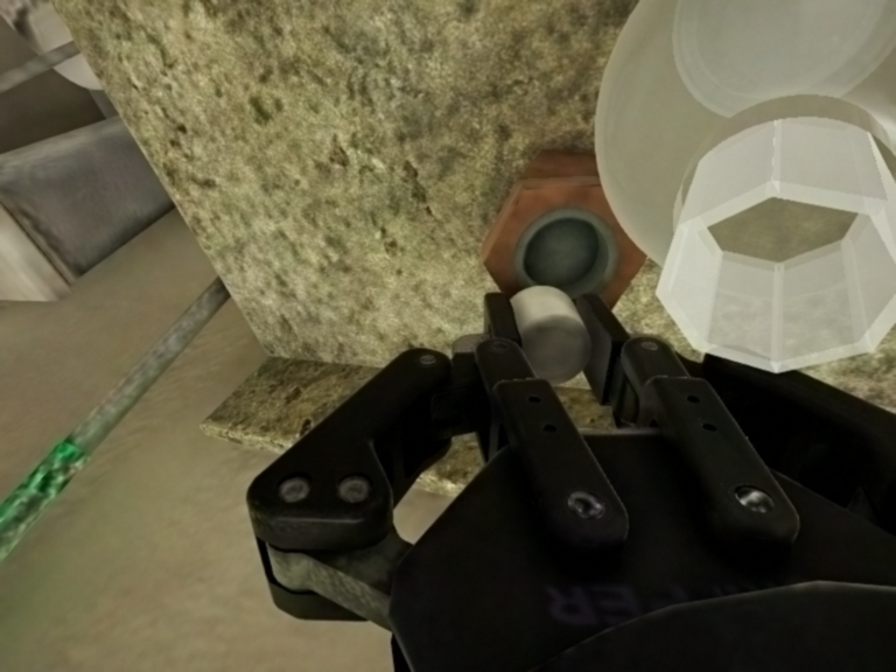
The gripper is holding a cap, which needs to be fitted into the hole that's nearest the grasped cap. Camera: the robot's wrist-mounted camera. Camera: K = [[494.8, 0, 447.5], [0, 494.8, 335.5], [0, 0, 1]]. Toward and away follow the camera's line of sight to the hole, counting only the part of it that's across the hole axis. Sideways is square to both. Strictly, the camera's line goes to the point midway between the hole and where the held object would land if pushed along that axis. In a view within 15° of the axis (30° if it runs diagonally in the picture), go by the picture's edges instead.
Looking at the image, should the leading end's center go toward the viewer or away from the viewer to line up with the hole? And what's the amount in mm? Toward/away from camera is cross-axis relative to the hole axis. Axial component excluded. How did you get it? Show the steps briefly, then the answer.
Leading end at (538, 320), hole at (565, 260)
Gap along the axis ≈ 9.0 mm
Pushed straight in, it lands at (535, 311)
Its miss has a component of 32.5 px away from the viewer
Scale that way ≈ 2.61 px/mm
Offset = 32.5 / 2.61 = 12.5 mm
Final answer: Toward, 12.5 mm
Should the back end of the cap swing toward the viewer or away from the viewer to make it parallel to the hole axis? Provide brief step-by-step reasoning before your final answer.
Leading end at (538, 320)
20 mm back along its center line: (548, 347)
If it were straight, that would be at (547, 344)
The difference has a component of 3.6 px away from the viewer
At about 2.87 px/mm, that's 3.6 / 2.87 = 1.3 mm
Its back end leans asin(1.3 / 20) = 4° that way, so its leading end points toward the viewer
Final answer: Toward
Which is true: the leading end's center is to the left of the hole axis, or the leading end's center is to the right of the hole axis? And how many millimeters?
Left, 17.5 mm
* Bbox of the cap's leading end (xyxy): [500, 285, 576, 353]
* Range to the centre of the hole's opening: 18.1 cm
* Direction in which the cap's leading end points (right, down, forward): [0.01, -0.46, 0.89]
